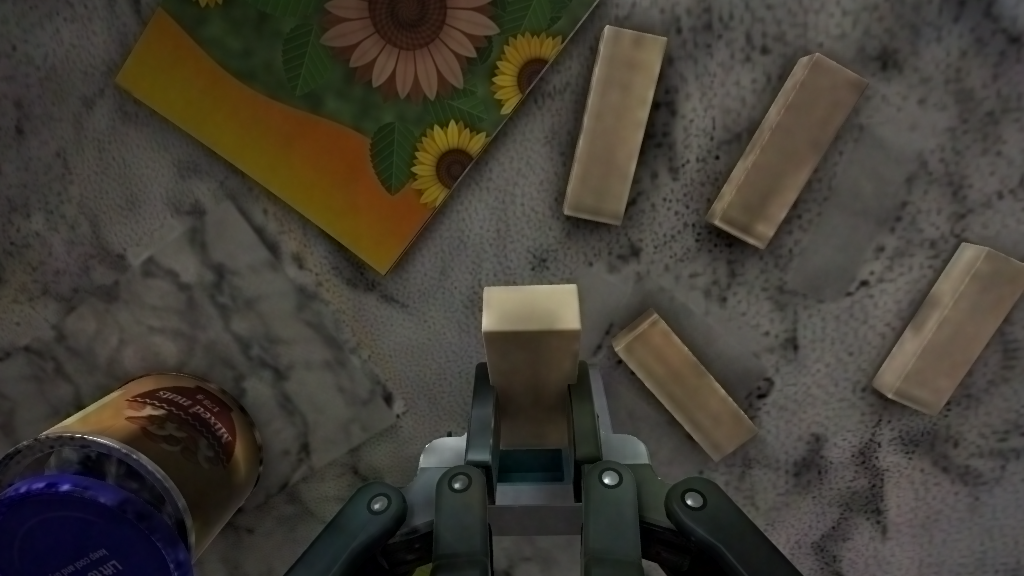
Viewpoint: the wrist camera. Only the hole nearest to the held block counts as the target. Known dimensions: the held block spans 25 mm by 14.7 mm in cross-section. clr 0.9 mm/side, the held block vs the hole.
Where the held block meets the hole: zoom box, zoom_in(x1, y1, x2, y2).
zoom_in(290, 126, 740, 576)
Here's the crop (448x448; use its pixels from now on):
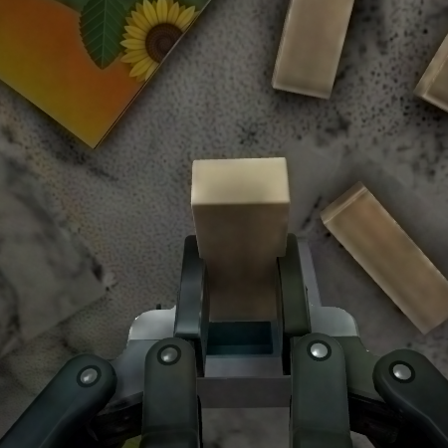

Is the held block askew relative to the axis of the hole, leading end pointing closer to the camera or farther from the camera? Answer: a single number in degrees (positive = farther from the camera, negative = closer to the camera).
22

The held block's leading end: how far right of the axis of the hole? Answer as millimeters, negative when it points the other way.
3.0

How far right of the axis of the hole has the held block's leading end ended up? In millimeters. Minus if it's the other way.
3.0

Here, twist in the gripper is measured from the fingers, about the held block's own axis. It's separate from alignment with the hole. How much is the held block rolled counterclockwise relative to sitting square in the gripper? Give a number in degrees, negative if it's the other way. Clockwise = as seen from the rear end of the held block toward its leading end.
0
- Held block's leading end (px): (244, 302)
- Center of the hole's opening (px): (237, 337)
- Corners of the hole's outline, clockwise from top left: (203, 322), (270, 320), (273, 354), (201, 355)
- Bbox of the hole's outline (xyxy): [201, 320, 273, 355]
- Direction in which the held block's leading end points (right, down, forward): [0.05, 0.62, 0.78]
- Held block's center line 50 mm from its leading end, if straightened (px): (240, 186)
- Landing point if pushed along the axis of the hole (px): (245, 337)
